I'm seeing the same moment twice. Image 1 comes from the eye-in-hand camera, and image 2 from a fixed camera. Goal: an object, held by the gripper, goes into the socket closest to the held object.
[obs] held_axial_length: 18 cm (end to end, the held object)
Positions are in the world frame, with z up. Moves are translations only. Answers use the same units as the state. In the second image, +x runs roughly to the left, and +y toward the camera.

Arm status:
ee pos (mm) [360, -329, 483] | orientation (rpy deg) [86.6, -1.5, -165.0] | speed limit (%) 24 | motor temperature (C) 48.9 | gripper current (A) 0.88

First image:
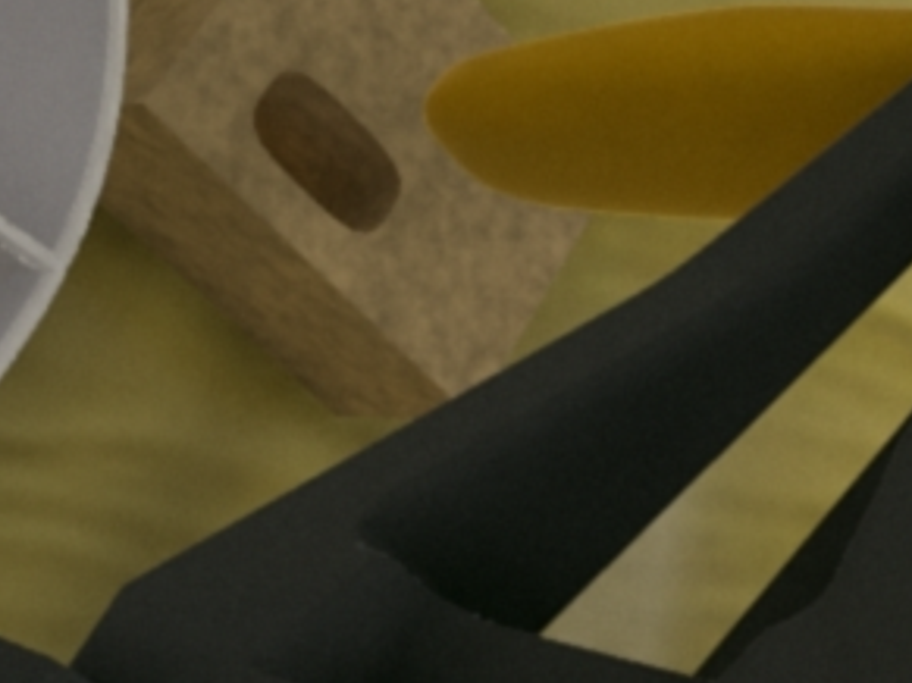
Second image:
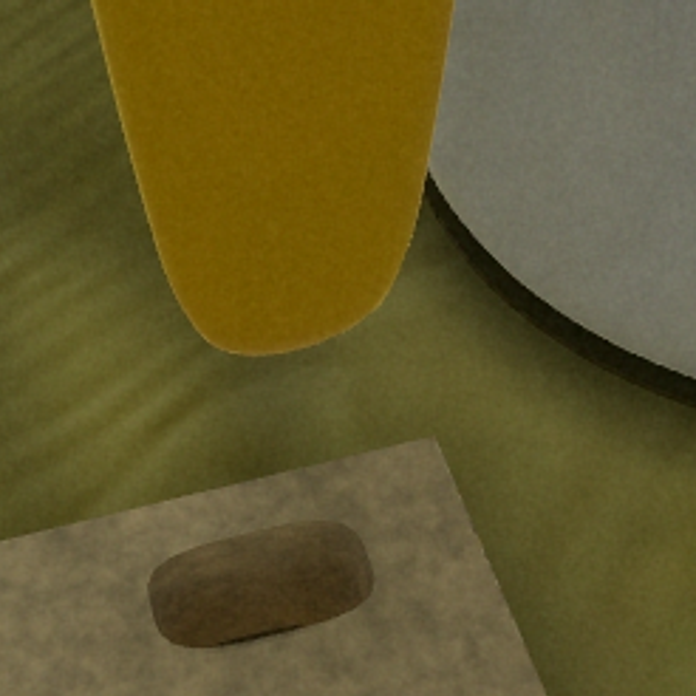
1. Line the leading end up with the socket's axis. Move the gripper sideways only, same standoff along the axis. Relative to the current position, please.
[3, 6, 0]
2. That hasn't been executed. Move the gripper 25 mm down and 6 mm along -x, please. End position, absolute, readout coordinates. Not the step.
[354, -329, 458]
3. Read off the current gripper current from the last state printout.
0.88 A
